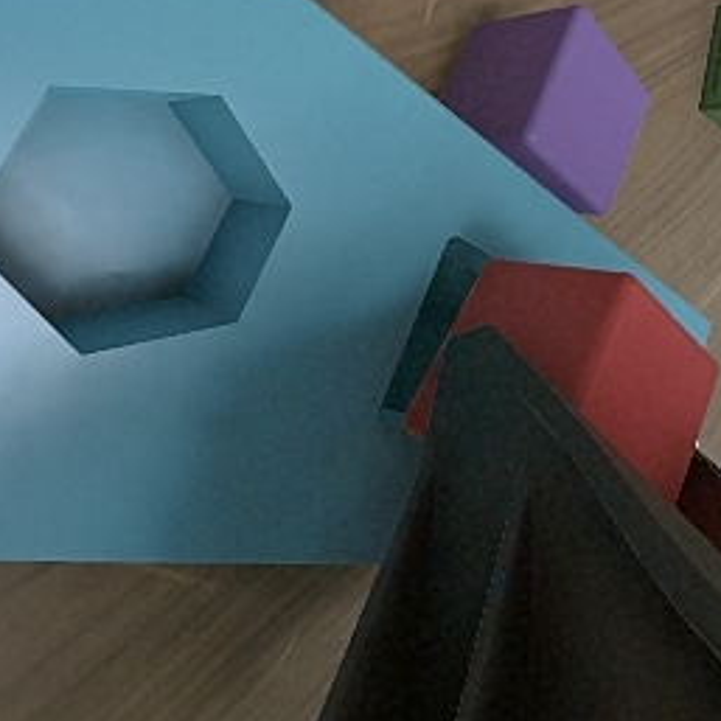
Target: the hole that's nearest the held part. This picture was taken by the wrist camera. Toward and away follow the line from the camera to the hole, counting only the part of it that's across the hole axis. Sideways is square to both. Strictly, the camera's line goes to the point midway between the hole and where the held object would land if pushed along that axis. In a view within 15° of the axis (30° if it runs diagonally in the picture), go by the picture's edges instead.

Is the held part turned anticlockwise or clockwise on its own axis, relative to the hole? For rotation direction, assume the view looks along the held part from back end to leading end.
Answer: clockwise
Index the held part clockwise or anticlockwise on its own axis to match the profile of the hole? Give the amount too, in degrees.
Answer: anticlockwise, 9°
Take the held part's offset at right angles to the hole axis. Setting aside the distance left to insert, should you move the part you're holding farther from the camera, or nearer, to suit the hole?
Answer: Nearer
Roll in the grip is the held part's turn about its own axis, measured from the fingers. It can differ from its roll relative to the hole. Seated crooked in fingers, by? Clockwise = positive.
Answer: +9°
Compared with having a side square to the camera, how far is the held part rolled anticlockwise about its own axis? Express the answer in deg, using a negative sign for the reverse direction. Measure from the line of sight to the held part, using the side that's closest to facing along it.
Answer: -12
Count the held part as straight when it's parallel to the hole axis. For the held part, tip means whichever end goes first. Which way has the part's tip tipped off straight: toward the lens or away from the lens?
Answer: Away from the lens, by 5°.
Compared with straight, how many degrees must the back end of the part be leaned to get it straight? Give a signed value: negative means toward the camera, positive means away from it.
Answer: +5°
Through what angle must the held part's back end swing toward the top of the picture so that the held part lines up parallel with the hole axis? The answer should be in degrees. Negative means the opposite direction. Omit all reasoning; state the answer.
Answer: -1
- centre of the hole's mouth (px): (478, 350)
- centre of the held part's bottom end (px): (501, 374)
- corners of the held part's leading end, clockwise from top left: (485, 254), (582, 335), (516, 485), (395, 424)
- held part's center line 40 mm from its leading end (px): (643, 419)
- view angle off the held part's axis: 44°
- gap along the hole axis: 0.005 m
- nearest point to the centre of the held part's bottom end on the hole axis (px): (491, 354)
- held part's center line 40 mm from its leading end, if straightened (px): (651, 427)
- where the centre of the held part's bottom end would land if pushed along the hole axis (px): (488, 369)
